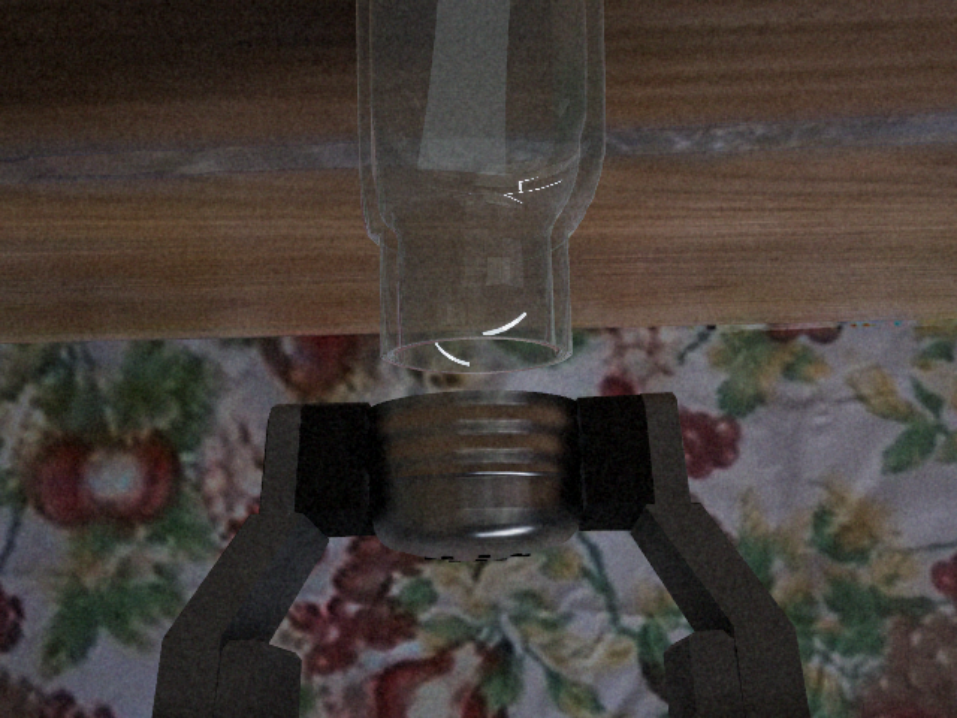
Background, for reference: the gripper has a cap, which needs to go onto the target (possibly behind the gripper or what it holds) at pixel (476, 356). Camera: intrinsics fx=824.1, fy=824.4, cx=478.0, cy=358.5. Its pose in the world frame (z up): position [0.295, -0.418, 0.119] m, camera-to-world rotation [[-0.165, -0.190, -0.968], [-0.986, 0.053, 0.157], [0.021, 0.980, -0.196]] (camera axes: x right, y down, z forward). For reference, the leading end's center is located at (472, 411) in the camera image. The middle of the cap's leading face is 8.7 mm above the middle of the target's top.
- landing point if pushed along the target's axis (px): (471, 356)
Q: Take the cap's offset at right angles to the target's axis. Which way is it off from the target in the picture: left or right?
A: Left
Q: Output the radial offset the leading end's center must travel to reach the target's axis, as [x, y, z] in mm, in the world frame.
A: [-0.5, -0.7, 0.0]
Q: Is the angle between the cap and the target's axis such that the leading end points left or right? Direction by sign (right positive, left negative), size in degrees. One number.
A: -1
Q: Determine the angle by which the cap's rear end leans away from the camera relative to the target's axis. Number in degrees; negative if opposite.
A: -2
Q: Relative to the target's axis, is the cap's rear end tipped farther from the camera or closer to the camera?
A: closer
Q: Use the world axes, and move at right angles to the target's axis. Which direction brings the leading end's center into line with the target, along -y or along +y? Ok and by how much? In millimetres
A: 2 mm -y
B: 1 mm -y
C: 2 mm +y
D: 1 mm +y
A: B
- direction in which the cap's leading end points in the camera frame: [-0.04, -0.97, 0.24]
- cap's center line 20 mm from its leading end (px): (477, 544)
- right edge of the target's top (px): (573, 354)
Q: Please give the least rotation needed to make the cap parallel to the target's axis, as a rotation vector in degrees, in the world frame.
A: [-1, -2, 0]
